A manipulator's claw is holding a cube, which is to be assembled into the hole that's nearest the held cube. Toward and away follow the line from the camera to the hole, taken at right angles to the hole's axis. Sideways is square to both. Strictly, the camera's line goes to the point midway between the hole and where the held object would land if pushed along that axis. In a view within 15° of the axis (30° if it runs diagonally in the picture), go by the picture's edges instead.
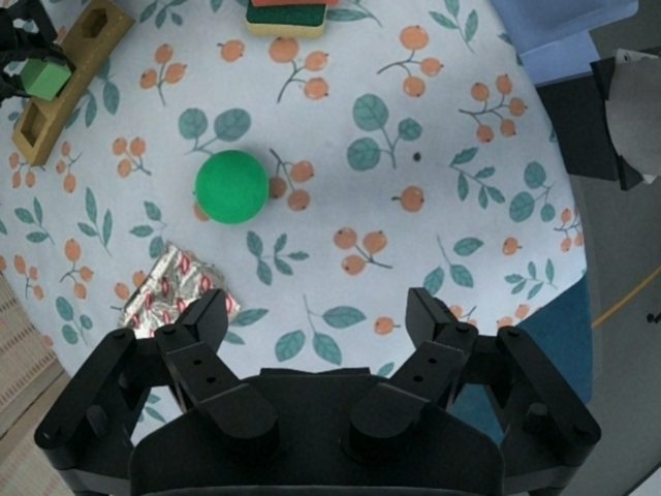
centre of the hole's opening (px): (59, 74)
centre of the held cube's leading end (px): (55, 77)
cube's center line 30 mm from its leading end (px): (37, 69)
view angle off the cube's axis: 51°
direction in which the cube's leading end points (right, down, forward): [-0.05, -0.14, 0.99]
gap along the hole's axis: 4.7 mm
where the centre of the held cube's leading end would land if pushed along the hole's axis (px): (58, 78)
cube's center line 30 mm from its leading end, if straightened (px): (36, 73)
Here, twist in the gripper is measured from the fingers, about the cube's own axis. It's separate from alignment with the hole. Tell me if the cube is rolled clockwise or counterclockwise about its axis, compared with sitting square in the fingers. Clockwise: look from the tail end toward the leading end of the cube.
counterclockwise
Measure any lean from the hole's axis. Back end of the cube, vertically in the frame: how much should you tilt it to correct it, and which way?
8°, down
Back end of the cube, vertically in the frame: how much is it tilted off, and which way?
8°, up
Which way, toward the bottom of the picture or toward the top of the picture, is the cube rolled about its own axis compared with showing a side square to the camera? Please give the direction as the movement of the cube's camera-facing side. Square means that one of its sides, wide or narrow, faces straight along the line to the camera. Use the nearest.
down
